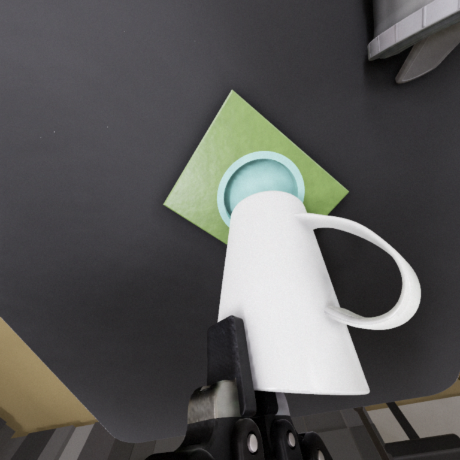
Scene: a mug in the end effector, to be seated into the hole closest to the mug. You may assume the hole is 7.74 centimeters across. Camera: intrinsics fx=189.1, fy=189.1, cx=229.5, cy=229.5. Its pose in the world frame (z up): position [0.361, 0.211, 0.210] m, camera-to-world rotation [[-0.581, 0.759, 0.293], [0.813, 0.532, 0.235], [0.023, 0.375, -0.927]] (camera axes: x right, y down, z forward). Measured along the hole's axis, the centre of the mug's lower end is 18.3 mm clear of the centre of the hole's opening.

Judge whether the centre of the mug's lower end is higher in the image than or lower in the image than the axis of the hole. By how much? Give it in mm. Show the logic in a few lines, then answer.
Leading end at (266, 217), hole at (260, 198)
Gap along the axis ≈ 18.3 mm
Pushed straight in, it lands at (263, 211)
Its miss has a component of 13.1 px down in the image
Scale that way ≈ 0.94 px/mm
Offset = 13.1 / 0.94 = 13.9 mm
Answer: 13.9 mm lower
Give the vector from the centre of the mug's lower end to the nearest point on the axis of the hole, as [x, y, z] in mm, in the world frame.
[-9.3, -11.1, 0.0]
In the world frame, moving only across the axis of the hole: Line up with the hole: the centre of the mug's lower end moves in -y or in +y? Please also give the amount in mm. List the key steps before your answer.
Move right ≈ -3.6 mm, along [-0.58, 0.81, 0.00]
Move down in the image ≈ -14.1 mm, along [0.81, 0.58, 0.00]
y: -3.6 × 0.81 + -14.1 × 0.58 = -11.1 mm
Answer: 11.1 mm -y
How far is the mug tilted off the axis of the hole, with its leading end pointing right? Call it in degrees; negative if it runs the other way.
+3
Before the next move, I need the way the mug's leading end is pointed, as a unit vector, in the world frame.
[-0.45, -0.25, -0.85]
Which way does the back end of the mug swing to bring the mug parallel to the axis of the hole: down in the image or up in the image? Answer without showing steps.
up
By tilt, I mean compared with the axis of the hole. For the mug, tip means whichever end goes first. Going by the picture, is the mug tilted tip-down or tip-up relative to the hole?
tip-up
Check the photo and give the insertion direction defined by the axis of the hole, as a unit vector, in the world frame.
[0.00, 0.00, -1.00]
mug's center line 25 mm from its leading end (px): (269, 238)
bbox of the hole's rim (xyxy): [223, 158, 297, 232]
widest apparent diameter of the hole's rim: 77 px
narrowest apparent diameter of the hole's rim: 71 px
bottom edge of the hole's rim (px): (258, 233)
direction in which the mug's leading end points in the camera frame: [0.04, -0.80, 0.60]
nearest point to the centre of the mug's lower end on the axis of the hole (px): (264, 202)
